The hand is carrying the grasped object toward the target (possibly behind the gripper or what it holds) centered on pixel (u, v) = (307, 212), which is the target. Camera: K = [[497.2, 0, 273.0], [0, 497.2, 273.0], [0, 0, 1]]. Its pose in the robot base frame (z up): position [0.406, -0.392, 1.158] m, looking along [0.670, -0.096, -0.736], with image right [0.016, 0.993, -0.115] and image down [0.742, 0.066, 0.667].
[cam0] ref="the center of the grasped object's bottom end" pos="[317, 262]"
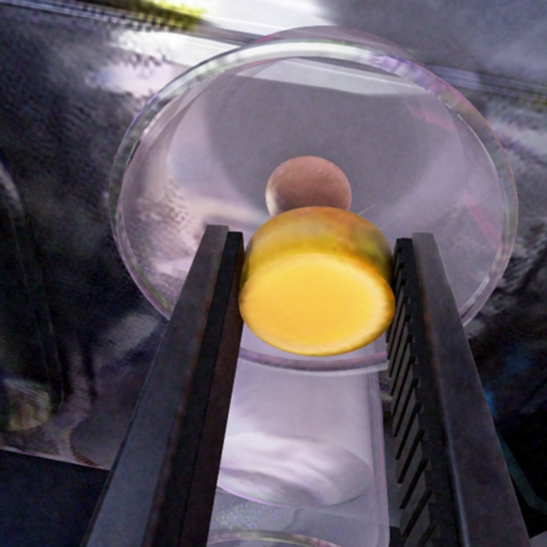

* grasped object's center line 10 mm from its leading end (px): [315, 295]
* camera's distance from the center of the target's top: 13.7 cm
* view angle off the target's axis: 35 deg
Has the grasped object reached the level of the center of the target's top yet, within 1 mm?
no
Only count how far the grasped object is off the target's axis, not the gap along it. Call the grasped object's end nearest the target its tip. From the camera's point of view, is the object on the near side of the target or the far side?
The near side.
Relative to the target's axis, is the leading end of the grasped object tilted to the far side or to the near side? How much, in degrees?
2 deg to the near side
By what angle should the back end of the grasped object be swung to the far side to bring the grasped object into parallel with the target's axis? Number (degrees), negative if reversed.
-2
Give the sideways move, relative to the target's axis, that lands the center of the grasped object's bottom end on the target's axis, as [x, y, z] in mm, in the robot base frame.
[7.4, -3.9, 0.0]
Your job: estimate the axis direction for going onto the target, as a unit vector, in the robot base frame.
[0.00, 0.00, -1.00]
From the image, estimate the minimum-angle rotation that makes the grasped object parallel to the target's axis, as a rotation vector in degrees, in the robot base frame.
[0, -2, 0]
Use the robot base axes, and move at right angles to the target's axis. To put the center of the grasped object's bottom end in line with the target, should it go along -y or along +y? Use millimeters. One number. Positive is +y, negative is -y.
-3.9
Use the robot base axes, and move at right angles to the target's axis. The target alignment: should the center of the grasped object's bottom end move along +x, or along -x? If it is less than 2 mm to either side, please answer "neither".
+x
